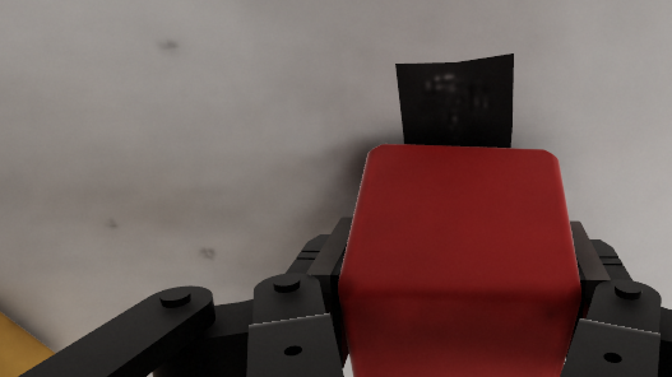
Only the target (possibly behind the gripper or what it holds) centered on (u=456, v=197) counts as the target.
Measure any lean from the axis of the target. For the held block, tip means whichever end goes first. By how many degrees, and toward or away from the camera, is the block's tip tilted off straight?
3 degrees, toward the camera.
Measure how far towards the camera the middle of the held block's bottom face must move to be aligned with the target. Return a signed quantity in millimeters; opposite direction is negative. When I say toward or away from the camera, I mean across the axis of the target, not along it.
-0.5
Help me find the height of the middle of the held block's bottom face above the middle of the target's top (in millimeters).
6.7 mm
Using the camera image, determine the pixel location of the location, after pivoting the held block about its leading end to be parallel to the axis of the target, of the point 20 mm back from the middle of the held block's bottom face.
(474, 259)
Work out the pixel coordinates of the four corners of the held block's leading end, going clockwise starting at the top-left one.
(369, 139), (557, 146), (536, 268), (381, 263)
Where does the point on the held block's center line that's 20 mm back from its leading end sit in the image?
(459, 264)
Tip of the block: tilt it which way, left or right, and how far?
12° to the left
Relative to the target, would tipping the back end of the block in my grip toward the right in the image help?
Yes
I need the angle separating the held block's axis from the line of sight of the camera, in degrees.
44 deg
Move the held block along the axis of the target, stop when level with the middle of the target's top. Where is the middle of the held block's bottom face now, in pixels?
(457, 196)
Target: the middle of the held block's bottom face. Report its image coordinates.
(461, 210)
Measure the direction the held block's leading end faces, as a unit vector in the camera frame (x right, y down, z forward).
[0.02, -0.66, 0.75]
